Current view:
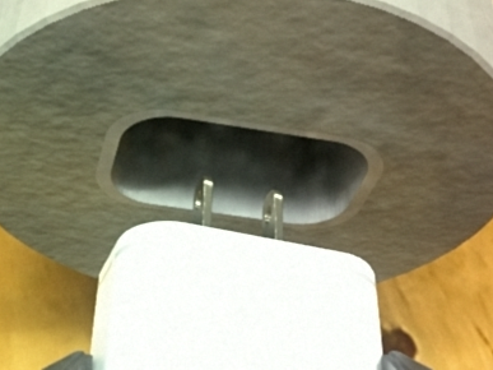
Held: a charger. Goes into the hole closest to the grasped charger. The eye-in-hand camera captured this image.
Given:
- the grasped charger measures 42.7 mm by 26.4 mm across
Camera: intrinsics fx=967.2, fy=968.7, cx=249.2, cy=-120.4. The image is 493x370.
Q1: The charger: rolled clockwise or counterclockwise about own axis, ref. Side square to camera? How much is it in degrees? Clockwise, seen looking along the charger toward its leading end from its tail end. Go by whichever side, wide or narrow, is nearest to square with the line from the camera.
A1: Clockwise, 19°
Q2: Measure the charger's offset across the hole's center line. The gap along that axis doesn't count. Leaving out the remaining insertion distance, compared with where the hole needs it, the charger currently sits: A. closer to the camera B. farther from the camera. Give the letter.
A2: A
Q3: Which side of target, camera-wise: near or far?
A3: Near.
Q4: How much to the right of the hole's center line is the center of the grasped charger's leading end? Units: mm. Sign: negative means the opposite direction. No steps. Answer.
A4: 0.0
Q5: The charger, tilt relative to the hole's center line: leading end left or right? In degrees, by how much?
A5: Left, 1°
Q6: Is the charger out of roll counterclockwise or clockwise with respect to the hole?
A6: Clockwise
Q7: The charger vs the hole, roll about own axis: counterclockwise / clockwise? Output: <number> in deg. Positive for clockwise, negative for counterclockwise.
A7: 6
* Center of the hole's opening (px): (238, 173)
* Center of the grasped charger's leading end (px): (237, 187)
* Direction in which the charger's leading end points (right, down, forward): [0.00, -0.66, 0.75]
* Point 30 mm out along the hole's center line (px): (234, 344)
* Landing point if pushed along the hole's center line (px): (238, 164)
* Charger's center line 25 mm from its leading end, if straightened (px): (234, 332)
